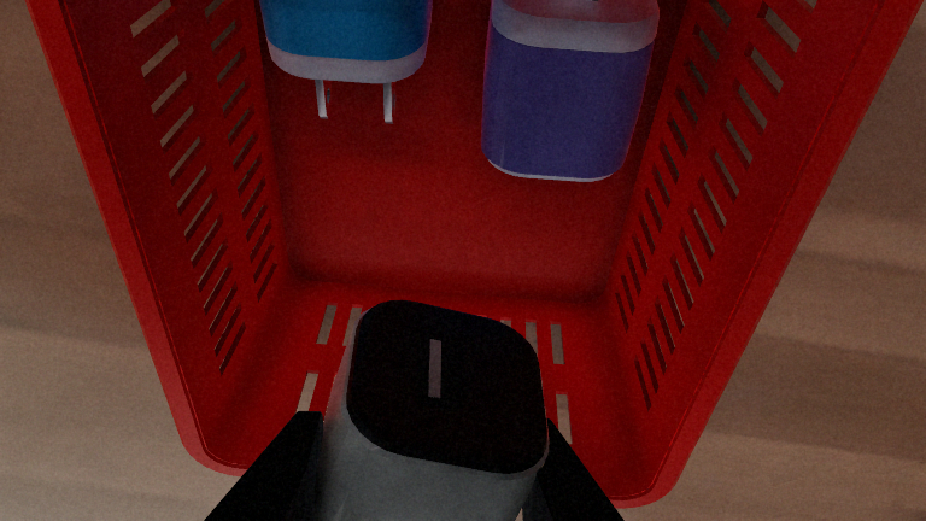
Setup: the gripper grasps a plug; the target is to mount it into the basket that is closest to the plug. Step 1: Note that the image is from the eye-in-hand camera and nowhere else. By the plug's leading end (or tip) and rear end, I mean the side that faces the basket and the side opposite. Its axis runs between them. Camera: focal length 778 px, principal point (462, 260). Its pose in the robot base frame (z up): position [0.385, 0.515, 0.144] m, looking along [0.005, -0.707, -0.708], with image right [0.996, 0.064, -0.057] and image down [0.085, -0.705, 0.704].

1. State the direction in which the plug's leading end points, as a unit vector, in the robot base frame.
[-0.06, -0.14, -0.99]
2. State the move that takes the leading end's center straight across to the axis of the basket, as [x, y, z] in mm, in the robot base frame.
[1.3, 9.3, 0.0]
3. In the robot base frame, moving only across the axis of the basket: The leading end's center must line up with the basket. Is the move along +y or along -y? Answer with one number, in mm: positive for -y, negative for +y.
-9.3
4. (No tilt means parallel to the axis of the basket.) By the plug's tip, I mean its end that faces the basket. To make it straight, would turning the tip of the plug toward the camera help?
Yes
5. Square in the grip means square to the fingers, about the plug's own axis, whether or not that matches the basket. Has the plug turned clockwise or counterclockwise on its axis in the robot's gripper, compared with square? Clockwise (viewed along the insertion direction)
clockwise
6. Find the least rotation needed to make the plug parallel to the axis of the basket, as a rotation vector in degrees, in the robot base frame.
[8, -3, 0]
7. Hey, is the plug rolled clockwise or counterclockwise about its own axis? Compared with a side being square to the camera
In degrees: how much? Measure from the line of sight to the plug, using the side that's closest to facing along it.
14° clockwise
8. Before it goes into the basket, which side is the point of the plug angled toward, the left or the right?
It's angled toward the left.
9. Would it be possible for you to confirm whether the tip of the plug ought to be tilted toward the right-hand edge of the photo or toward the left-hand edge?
It ought to be tilted toward the right-hand edge.
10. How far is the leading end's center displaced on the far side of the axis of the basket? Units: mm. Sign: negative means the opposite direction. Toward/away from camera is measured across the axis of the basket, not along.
+9.4
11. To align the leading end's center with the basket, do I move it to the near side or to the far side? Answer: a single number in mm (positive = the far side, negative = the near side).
-9.4
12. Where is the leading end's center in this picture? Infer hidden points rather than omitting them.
(424, 374)
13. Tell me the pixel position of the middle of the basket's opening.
(440, 283)
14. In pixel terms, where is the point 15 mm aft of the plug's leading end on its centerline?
(421, 446)
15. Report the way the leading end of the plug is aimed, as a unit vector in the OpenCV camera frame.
[-0.01, -0.60, 0.80]
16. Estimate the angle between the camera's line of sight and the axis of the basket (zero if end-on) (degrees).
47
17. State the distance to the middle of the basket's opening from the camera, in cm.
13.0 cm
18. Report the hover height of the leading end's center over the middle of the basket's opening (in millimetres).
12.1
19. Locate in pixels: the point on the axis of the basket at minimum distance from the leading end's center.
(434, 339)
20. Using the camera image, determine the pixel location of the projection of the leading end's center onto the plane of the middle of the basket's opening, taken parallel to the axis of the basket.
(430, 318)
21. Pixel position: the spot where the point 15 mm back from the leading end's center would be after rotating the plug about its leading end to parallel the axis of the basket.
(415, 454)
